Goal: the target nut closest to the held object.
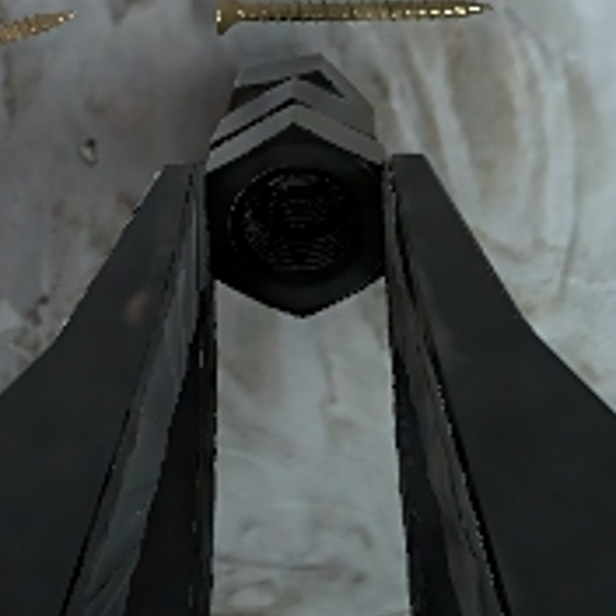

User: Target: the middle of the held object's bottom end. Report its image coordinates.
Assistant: (300, 194)

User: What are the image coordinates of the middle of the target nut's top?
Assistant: (295, 188)

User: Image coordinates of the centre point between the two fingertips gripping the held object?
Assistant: (299, 201)

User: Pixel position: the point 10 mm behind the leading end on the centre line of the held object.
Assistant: (298, 222)

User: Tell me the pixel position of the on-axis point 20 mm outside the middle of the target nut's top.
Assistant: (287, 257)

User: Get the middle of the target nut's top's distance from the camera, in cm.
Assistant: 11.8 cm

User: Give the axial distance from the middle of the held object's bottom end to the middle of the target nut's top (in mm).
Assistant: 2.5 mm

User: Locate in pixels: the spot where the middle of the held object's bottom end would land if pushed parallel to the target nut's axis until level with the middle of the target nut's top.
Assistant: (301, 187)

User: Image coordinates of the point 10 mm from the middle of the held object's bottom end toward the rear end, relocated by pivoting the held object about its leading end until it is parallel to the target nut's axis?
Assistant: (297, 227)

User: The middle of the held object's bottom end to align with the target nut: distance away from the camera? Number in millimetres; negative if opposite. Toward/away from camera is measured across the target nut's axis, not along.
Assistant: 0.3

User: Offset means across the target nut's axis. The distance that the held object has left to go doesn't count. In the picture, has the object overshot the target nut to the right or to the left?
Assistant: It has overshot to the right.

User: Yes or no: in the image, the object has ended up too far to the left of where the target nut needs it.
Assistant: No

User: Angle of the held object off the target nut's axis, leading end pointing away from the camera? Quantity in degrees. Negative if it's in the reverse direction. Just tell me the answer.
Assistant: 4

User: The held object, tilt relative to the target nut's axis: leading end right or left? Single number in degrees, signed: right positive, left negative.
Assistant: -1

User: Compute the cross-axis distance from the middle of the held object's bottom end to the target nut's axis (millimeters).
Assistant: 0.8 mm

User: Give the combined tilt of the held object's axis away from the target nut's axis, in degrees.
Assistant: 4 degrees
